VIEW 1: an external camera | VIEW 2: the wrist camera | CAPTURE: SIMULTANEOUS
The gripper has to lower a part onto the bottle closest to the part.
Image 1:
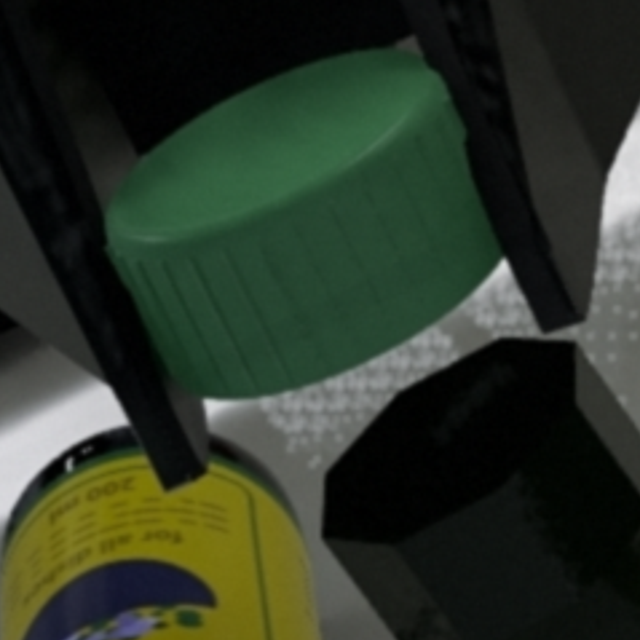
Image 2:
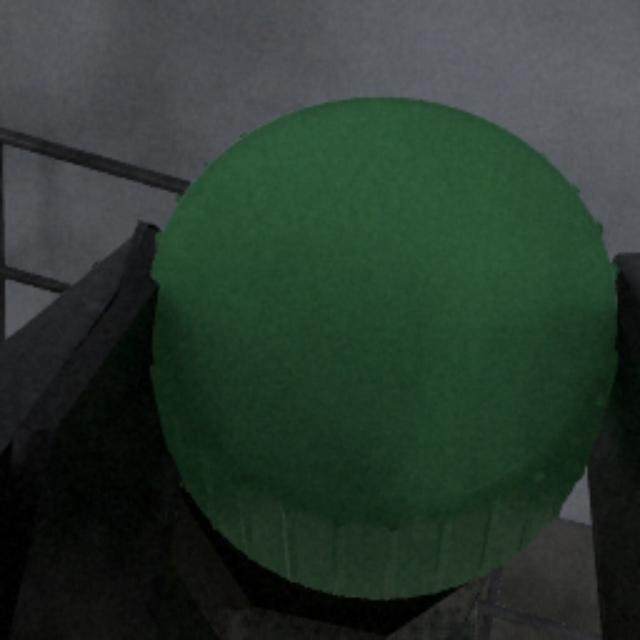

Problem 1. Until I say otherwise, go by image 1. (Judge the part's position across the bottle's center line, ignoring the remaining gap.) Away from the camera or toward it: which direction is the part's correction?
Toward the camera.

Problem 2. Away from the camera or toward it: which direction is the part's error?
Away from the camera.

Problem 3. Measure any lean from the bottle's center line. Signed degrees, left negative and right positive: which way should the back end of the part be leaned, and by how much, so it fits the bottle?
-7.9°

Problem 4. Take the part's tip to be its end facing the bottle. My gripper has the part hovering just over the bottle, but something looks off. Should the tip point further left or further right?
Further right.

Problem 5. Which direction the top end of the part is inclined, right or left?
It is inclined to the right.

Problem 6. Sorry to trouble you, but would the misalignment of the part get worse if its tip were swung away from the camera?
No
